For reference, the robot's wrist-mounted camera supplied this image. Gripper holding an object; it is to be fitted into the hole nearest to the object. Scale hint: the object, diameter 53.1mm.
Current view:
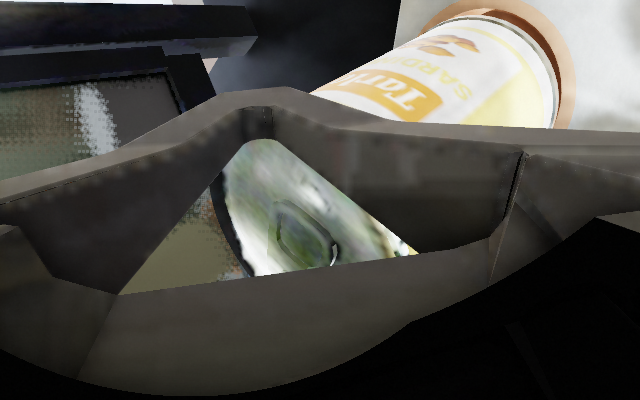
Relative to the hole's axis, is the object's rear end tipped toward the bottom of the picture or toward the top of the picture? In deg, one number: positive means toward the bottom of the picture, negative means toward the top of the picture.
11
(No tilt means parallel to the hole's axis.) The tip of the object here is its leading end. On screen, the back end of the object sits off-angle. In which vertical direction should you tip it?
Up
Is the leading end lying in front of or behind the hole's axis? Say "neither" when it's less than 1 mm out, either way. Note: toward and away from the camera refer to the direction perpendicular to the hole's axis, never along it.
In front
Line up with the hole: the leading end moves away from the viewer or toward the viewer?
Away
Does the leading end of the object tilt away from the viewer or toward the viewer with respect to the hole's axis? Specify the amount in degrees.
3° away
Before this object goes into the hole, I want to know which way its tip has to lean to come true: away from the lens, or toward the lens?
Toward the lens
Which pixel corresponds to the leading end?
x=470, y=100
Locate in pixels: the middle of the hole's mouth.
x=475, y=95
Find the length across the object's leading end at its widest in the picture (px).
163
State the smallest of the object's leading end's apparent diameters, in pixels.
153
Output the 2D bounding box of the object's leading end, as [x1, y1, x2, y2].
[399, 15, 558, 172]
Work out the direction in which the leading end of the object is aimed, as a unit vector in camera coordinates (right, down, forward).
[0.63, -0.48, 0.61]
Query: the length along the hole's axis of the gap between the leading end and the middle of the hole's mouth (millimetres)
11.0
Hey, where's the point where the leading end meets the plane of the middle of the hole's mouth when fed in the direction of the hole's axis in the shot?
x=486, y=95
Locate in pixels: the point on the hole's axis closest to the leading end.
x=458, y=101
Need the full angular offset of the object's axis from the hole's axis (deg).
12
